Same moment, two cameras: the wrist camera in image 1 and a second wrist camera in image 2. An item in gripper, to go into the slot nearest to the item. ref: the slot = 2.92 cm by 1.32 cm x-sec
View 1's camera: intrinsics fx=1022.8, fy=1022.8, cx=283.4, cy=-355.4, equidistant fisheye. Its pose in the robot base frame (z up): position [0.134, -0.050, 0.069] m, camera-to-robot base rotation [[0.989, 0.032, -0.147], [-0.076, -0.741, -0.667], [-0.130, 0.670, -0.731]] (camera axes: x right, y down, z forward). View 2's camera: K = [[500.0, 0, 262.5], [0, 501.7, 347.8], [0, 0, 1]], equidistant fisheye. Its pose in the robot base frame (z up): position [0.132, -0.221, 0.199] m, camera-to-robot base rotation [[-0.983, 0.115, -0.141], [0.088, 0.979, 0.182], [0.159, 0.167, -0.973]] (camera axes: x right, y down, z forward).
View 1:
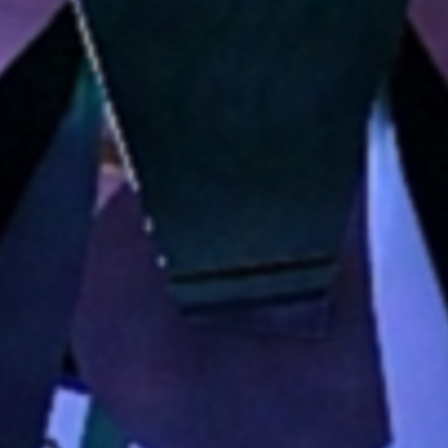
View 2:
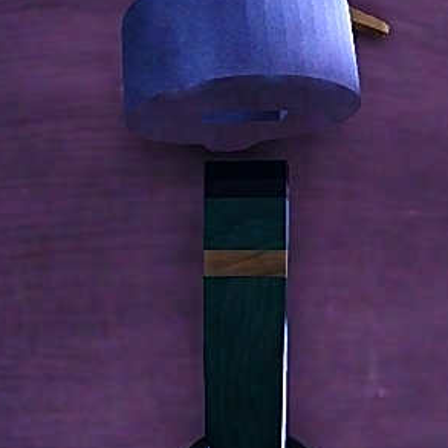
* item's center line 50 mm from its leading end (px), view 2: [246, 306]
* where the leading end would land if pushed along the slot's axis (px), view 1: [258, 297]
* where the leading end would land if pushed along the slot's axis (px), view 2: [243, 117]
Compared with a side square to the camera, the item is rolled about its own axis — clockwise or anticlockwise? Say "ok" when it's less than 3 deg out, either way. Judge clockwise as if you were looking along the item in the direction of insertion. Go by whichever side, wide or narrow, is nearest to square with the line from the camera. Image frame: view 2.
anticlockwise
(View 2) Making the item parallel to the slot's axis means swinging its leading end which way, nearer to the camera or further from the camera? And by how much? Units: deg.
0 deg
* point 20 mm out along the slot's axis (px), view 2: [248, 172]
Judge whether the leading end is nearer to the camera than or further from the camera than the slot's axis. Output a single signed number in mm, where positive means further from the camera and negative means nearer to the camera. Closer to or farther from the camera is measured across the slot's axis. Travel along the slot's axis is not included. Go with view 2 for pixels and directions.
+0.7
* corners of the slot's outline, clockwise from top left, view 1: [193, 263], [331, 278], [323, 337], [183, 320]
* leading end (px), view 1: [249, 281]
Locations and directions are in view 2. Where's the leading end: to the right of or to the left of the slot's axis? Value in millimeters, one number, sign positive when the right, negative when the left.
-0.2
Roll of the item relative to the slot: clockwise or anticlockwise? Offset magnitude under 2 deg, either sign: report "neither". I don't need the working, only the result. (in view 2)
anticlockwise
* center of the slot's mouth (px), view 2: [243, 117]
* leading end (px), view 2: [247, 162]
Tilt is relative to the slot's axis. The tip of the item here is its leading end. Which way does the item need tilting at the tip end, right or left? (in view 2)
Left
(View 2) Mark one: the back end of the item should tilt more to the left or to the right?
right
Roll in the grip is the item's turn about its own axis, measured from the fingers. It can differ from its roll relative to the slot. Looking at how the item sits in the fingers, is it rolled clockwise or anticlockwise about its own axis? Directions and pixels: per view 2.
anticlockwise
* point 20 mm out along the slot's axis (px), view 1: [246, 281]
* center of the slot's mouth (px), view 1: [257, 300]
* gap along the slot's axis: 16.6 mm
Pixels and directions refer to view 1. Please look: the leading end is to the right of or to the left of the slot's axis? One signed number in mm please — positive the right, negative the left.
+0.2
